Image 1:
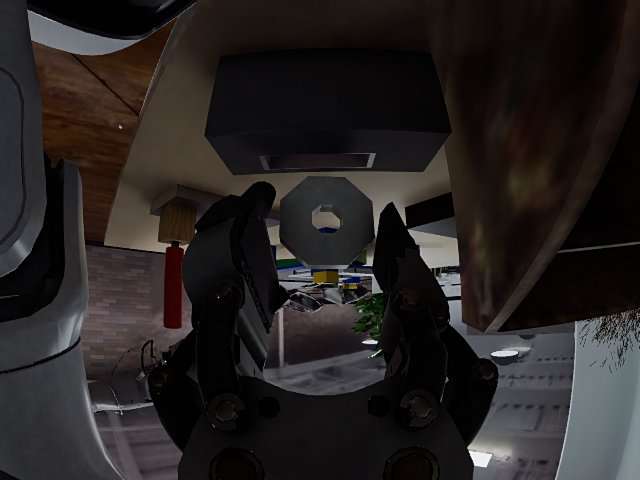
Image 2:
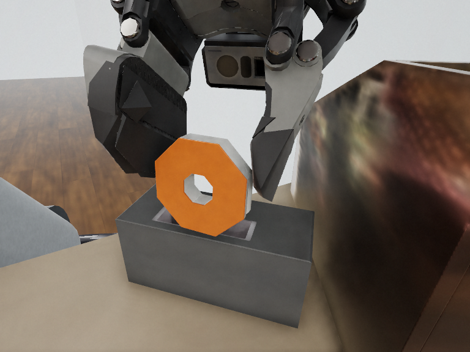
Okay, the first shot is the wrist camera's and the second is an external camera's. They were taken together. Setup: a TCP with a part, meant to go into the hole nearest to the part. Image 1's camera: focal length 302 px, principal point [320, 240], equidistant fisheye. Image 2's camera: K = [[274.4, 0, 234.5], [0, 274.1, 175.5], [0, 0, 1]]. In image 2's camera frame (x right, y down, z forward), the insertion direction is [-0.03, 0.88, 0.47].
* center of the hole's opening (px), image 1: [317, 161]
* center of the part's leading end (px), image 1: [325, 180]
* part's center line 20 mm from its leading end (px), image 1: [326, 221]
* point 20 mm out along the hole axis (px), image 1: [317, 204]
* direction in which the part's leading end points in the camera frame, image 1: [-0.01, -0.96, 0.28]
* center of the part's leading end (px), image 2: [202, 226]
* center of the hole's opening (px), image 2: [204, 220]
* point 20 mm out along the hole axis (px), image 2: [203, 185]
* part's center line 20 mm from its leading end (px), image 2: [202, 185]
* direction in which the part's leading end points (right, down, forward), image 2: [-0.05, 0.92, 0.39]
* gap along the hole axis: 5 mm
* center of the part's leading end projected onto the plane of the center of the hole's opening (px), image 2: [202, 235]
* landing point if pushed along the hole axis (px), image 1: [325, 170]
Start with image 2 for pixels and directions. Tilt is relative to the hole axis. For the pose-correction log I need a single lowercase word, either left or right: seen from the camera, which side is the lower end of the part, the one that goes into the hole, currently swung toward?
left
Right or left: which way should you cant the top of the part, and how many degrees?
Left, 2 degrees
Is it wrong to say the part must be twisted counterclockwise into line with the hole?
No
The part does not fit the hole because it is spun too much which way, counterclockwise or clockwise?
clockwise
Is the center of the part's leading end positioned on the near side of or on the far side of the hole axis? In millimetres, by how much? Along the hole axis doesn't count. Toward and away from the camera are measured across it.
11 mm to the near side
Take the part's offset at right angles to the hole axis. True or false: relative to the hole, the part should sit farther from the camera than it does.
True
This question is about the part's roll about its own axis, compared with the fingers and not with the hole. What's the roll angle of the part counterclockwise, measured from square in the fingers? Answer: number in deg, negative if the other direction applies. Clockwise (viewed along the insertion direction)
-6
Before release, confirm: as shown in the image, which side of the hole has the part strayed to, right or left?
Left
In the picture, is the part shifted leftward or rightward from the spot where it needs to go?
It's shifted leftward.
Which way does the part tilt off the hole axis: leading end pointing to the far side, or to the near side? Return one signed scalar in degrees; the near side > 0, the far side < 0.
5
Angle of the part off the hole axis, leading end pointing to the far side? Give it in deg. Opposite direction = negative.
-5
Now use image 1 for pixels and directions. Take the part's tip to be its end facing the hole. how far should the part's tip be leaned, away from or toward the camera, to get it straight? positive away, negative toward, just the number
-5°
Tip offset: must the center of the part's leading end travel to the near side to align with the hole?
yes
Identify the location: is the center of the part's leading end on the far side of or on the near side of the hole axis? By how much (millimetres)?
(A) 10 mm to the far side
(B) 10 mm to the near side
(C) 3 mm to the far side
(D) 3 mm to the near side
A
